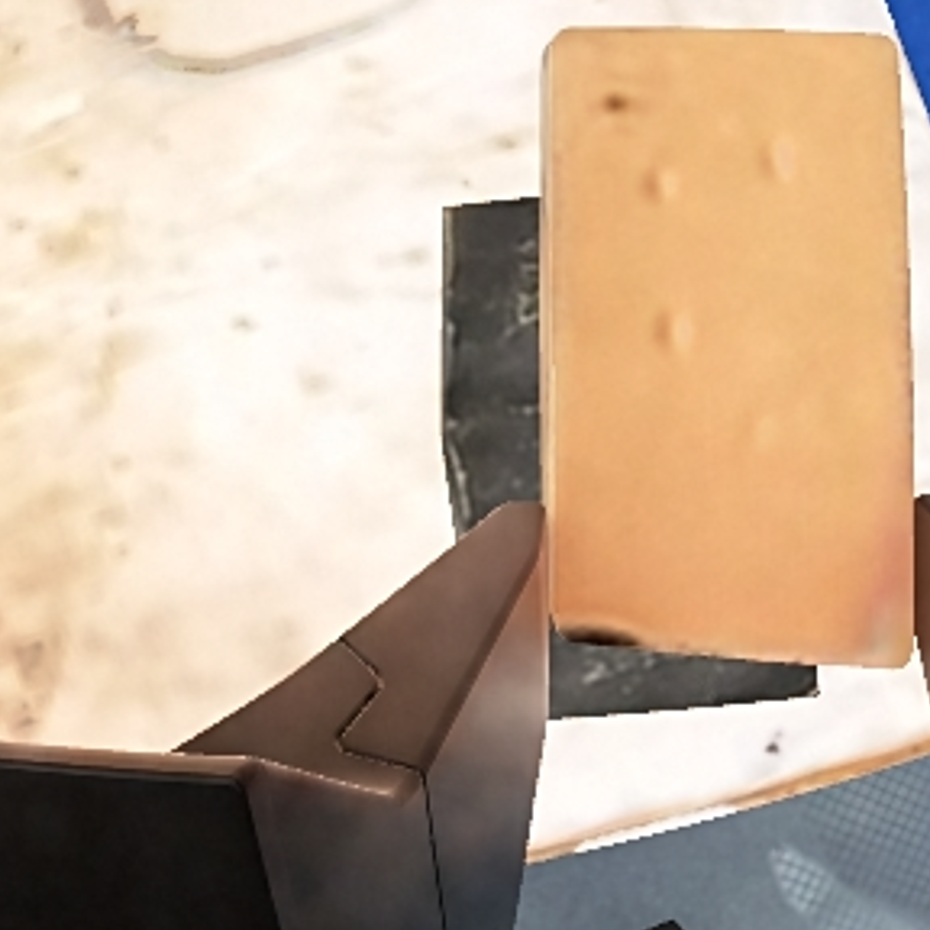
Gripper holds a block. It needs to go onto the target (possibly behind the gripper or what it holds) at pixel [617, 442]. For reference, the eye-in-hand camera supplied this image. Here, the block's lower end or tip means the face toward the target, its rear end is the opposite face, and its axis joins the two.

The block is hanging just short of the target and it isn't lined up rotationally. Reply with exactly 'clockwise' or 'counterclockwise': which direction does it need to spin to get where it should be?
counterclockwise
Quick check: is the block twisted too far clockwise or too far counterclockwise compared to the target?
clockwise
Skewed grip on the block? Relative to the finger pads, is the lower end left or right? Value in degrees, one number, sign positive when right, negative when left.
-2.8
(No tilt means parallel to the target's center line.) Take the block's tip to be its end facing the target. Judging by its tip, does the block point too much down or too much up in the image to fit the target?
up
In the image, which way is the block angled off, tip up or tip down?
Tip up
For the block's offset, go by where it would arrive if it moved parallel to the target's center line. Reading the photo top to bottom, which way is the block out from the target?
Toward the bottom
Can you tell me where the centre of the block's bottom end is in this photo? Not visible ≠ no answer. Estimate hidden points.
[708, 331]
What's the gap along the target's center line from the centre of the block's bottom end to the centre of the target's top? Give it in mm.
Hard to tell when looking along the axis: about 105 to 129 mm. A side view would help.
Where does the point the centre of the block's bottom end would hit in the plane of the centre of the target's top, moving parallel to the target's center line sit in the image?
[580, 492]
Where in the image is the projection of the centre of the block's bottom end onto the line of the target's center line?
[773, 243]
